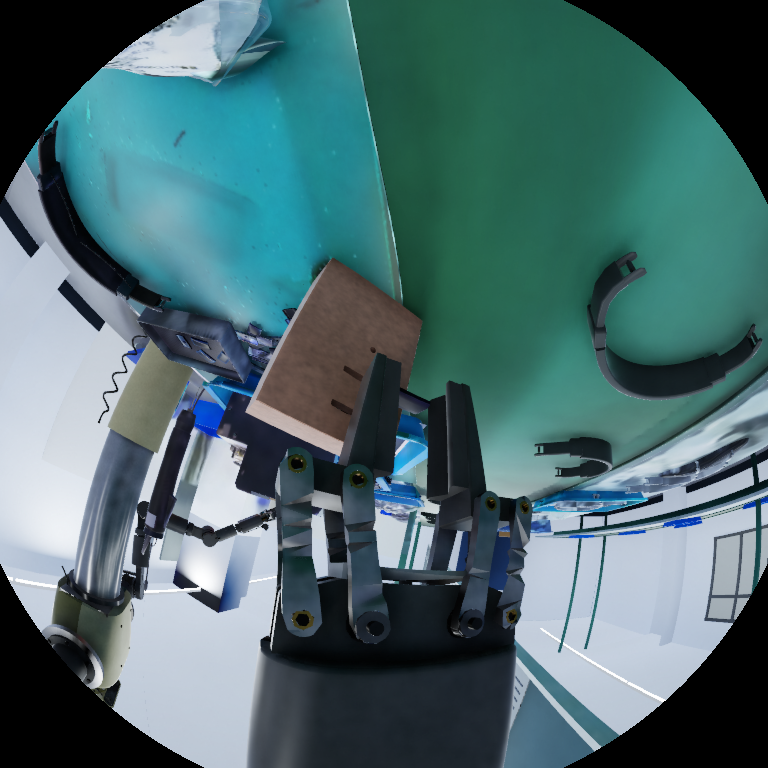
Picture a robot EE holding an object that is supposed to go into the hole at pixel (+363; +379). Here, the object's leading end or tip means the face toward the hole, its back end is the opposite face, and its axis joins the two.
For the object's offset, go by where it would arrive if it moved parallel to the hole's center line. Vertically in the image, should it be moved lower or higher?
Higher
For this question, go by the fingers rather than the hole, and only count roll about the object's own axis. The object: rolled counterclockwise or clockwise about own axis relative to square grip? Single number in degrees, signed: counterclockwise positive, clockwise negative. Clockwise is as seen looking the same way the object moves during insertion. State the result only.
-3
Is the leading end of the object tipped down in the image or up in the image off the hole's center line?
down
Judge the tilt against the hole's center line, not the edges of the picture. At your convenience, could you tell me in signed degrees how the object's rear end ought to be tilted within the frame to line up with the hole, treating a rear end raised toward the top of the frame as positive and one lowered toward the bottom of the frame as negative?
-8°
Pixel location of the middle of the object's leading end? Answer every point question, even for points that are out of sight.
(395,404)
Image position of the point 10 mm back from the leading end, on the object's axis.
(405,398)
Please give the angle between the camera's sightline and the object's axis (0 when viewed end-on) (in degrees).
38
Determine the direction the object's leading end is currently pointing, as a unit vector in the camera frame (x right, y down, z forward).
[-0.49, 0.38, 0.78]
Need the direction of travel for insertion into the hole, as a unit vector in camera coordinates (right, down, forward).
[-0.58, 0.27, 0.77]
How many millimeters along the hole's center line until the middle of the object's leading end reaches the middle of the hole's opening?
19.7 mm
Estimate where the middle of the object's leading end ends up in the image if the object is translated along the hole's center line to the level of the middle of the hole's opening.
(375,411)
